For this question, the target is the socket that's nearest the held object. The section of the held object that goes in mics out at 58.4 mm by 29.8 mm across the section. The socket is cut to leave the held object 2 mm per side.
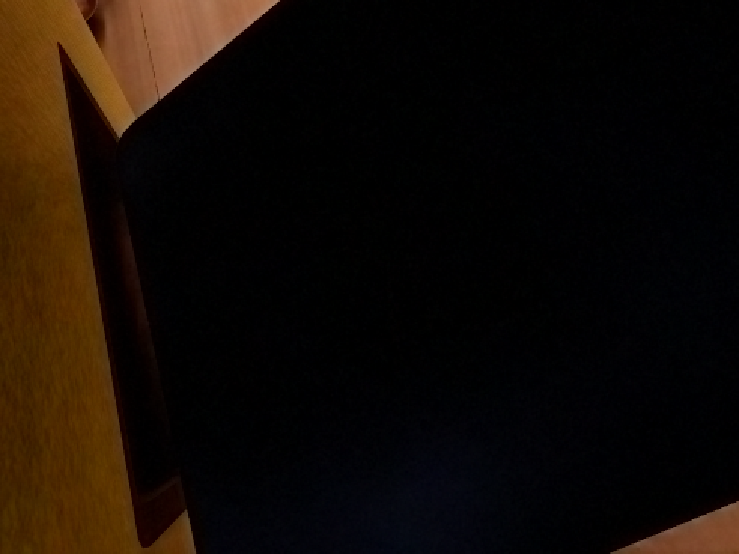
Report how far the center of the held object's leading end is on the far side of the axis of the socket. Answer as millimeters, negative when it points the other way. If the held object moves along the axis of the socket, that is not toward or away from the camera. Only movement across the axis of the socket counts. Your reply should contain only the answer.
-12

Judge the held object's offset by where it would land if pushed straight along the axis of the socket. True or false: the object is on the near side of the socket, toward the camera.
True

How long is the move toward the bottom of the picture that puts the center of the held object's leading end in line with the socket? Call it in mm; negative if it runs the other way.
-14

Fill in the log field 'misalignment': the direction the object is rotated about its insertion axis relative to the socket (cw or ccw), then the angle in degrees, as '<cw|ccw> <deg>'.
cw 7

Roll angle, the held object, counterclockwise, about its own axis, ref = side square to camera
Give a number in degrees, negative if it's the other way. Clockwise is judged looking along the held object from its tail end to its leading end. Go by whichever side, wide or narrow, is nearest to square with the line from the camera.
-20

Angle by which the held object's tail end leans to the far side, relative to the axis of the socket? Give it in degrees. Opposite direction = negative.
-24

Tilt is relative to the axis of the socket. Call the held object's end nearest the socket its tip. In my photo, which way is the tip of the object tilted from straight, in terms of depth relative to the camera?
Away from the camera

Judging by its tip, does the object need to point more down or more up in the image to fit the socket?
up

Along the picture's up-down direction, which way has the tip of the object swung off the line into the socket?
Downward
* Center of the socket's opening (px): (134, 266)
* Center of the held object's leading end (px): (221, 339)
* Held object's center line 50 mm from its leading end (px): (586, 124)
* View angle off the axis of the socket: 77 degrees
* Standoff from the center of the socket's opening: 11 mm
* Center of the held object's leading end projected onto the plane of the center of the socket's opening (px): (142, 368)
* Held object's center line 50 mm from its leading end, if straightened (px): (539, 221)
